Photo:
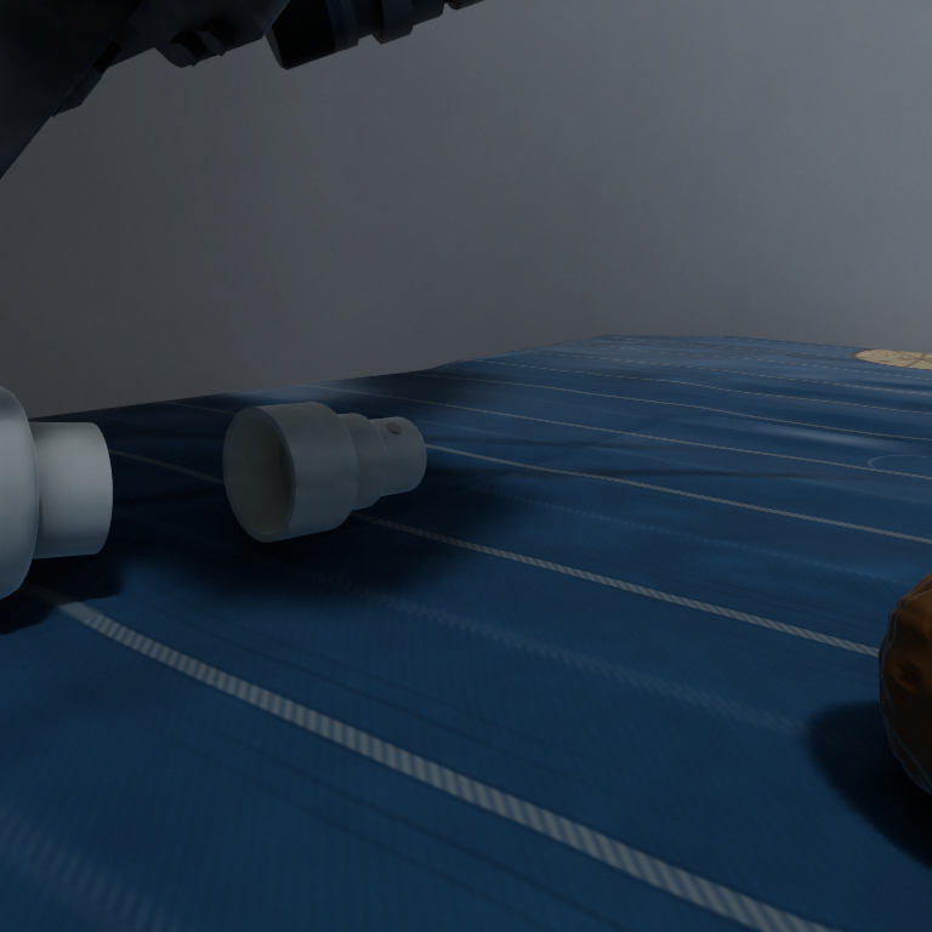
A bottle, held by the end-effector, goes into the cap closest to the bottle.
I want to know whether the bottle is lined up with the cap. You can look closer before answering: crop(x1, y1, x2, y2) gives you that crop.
crop(0, 270, 370, 640)
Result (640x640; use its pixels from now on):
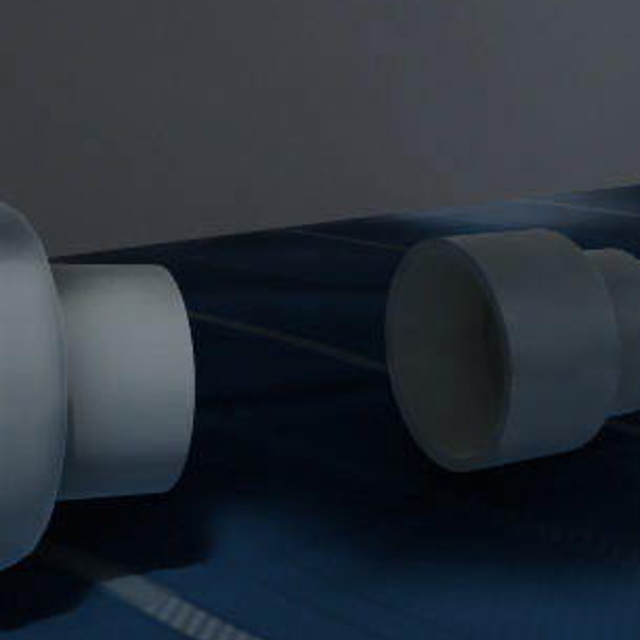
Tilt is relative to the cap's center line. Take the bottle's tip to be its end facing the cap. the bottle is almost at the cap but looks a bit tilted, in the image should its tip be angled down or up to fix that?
its tip should be angled up.
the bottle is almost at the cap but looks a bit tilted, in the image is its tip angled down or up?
its tip is angled down.
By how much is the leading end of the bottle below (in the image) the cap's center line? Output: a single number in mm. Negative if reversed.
-2
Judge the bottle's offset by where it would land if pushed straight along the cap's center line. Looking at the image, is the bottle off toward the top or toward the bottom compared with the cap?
It's off toward the top of the image.
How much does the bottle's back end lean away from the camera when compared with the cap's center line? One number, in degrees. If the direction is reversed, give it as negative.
4
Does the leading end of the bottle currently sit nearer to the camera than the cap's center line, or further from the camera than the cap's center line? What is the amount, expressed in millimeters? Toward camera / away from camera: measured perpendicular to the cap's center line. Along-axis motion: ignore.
nearer, 1 mm
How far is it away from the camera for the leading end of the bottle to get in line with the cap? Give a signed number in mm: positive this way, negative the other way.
1
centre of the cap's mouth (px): (445, 355)
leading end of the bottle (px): (157, 378)
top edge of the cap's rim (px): (430, 251)
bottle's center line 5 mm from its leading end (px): (98, 380)
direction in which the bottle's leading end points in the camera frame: [0.78, -0.02, 0.63]
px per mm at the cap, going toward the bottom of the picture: 9.6
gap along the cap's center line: 30 mm
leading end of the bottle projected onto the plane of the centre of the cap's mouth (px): (446, 339)
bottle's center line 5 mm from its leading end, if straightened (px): (100, 386)
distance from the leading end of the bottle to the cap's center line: 2 mm
